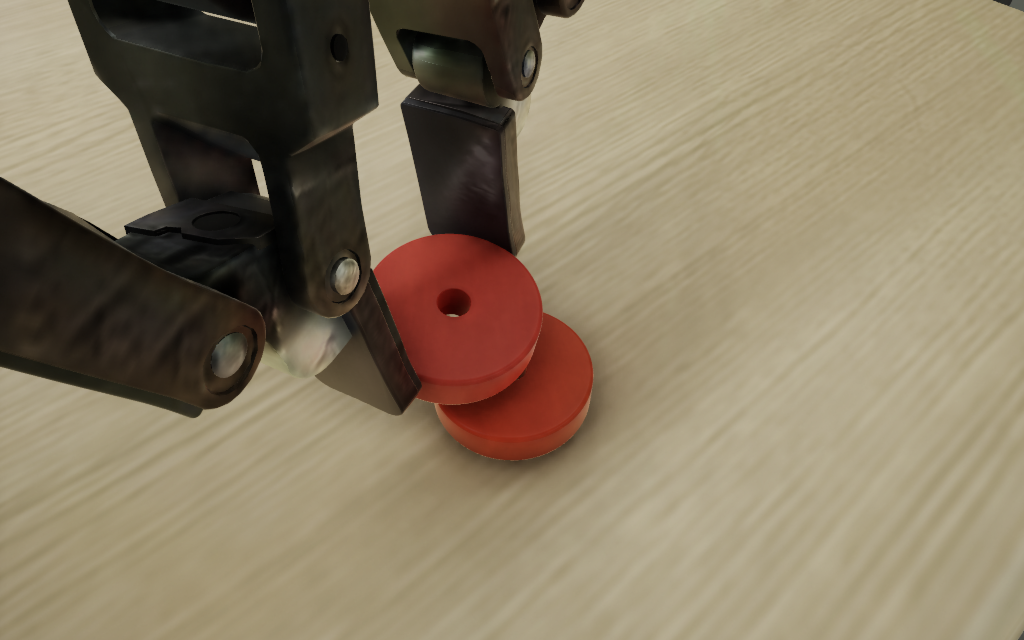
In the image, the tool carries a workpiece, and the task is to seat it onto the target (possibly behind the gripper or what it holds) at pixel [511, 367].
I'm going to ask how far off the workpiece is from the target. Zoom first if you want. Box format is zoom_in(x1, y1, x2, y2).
zoom_in(200, 40, 710, 550)
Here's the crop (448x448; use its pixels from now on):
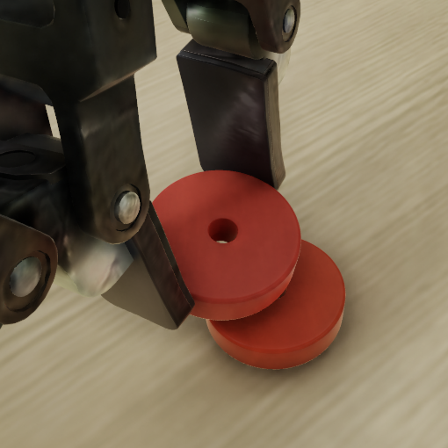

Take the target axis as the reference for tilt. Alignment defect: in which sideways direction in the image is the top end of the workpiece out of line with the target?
Right

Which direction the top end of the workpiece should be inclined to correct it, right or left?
It should be inclined to the left.

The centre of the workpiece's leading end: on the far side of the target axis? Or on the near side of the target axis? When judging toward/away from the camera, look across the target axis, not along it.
Far side

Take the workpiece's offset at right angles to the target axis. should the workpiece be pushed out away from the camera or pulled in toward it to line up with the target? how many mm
pulled in toward the camera, 4.1 mm

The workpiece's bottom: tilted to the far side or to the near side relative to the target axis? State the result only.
Far side

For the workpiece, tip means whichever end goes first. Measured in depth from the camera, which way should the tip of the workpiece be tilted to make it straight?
Toward the camera
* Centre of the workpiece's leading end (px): (220, 252)
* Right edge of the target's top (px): (345, 281)
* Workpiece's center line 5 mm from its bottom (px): (221, 241)
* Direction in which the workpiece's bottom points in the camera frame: [-0.13, 0.53, 0.84]
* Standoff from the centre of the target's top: 10.3 mm
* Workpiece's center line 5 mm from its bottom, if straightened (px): (219, 239)
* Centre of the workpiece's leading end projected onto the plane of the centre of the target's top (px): (224, 277)
